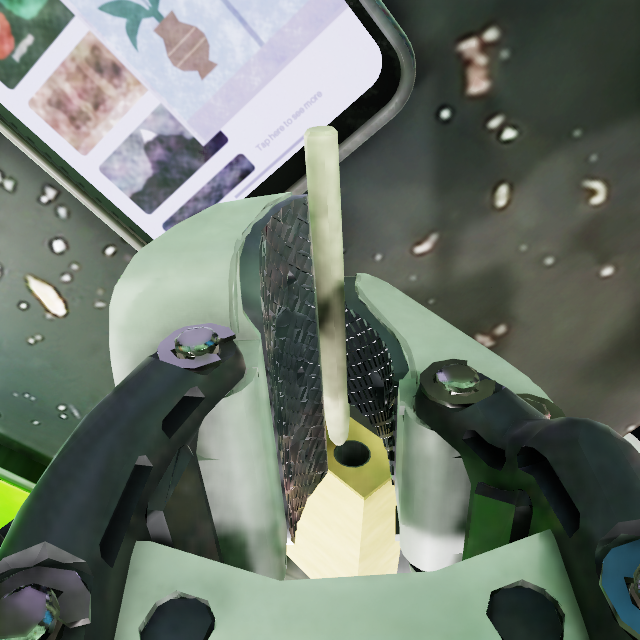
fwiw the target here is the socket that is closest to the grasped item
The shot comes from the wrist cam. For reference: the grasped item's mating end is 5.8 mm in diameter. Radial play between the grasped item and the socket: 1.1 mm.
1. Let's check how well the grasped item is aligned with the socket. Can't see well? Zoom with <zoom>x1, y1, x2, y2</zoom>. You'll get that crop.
<zoom>260, 290, 440, 470</zoom>
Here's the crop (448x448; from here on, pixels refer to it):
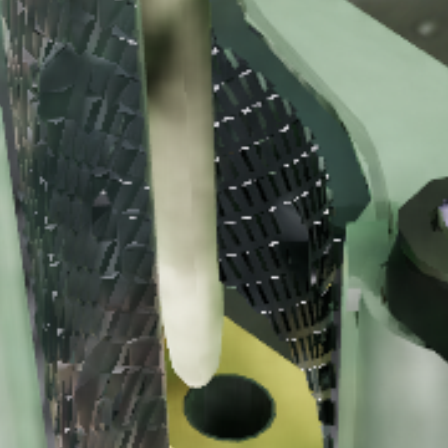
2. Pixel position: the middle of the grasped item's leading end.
(196,380)
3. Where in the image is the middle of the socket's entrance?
(229,407)
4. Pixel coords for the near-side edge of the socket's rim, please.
(227,439)
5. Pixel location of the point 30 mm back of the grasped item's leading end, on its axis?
(180,110)
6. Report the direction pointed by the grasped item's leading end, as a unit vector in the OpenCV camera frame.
[0.06, 0.86, 0.51]
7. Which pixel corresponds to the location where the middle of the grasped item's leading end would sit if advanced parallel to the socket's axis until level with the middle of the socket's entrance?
(196,394)
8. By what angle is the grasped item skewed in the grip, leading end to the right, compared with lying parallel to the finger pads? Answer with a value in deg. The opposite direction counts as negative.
0
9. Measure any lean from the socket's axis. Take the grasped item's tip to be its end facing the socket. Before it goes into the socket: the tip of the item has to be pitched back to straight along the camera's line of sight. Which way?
Away from the lens
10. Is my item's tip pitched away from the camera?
No.
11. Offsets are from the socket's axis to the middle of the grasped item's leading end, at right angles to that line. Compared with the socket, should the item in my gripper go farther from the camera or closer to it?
It should go closer to the camera.
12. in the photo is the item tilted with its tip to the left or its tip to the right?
right
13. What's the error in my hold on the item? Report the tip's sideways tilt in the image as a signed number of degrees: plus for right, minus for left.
5°
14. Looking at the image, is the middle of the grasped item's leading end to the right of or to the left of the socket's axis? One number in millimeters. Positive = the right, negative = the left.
-3.2
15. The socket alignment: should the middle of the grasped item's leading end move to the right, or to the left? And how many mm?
Right, 3.2 mm
